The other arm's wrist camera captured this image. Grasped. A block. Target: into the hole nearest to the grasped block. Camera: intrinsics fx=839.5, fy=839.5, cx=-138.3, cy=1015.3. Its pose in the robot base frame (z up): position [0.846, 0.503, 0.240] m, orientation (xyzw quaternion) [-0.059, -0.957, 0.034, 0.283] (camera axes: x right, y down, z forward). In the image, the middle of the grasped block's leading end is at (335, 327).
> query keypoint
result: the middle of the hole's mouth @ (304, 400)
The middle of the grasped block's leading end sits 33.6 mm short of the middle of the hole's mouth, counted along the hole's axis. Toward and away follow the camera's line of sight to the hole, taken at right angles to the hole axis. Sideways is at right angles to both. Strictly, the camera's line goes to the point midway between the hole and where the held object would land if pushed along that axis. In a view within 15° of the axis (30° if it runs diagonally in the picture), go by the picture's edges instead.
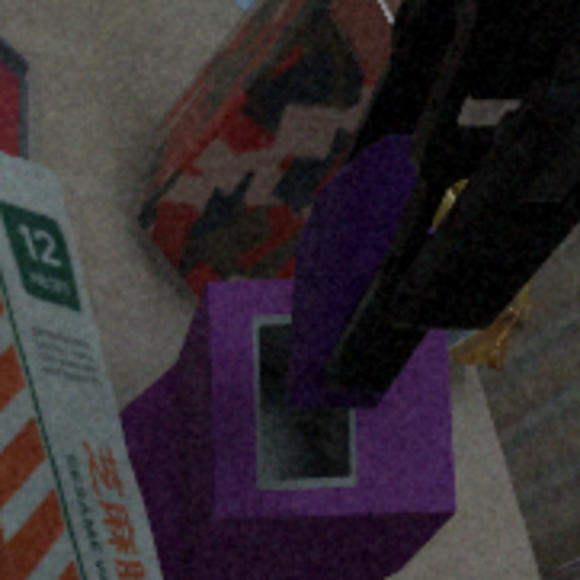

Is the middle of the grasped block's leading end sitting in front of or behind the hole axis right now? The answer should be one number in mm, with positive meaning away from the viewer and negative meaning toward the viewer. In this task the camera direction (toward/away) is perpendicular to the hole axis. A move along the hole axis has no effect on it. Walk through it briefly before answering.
Leading end at (335, 327), hole at (304, 400)
Gap along the axis ≈ 33.6 mm
Pushed straight in, it lands at (291, 405)
Its miss has a component of 9.9 px toward the viewer
Scale that way ≈ 2.45 px/mm
Offset = 9.9 / 2.45 = 4.0 mm
Answer: -4.0

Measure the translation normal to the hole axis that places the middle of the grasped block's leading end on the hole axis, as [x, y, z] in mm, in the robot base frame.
[-4.2, -1.2, 2.9]

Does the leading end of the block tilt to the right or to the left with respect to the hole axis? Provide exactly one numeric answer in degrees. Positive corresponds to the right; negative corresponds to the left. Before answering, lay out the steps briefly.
Leading end at (335, 327)
30 mm back along its center line: (380, 242)
If it were straight, that would be at (383, 242)
The difference has a component of 2.8 px to the left
At about 3.19 px/mm, that's 2.8 / 3.19 = 0.9 mm
Its back end leans asin(0.9 / 30) = 2° that way, so its leading end points to the right
Answer: 2

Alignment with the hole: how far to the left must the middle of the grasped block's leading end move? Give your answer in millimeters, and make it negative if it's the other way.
-3.3

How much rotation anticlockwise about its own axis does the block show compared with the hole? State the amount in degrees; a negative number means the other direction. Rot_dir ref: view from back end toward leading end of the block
-5

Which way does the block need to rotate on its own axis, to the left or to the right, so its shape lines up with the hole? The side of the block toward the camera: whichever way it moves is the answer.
right

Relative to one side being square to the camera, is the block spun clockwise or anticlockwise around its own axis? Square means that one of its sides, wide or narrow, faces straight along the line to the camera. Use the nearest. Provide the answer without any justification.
anticlockwise

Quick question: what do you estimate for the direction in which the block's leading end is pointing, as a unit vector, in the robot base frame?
[-0.60, 0.07, -0.79]

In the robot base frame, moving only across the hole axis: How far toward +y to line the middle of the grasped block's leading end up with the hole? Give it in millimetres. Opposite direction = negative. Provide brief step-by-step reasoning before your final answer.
Move to the right ≈ 3.3 mm, along [-0.63, 0.61, 0.49]
Move away from the viewer ≈ 4.0 mm, along [-0.52, -0.79, 0.32]
y: 3.3 × 0.61 + 4.0 × -0.79 = -1.1 mm
Answer: -1.1
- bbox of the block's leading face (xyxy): [284, 246, 386, 411]
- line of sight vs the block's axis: 47°
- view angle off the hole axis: 44°
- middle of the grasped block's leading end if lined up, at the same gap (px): (349, 322)
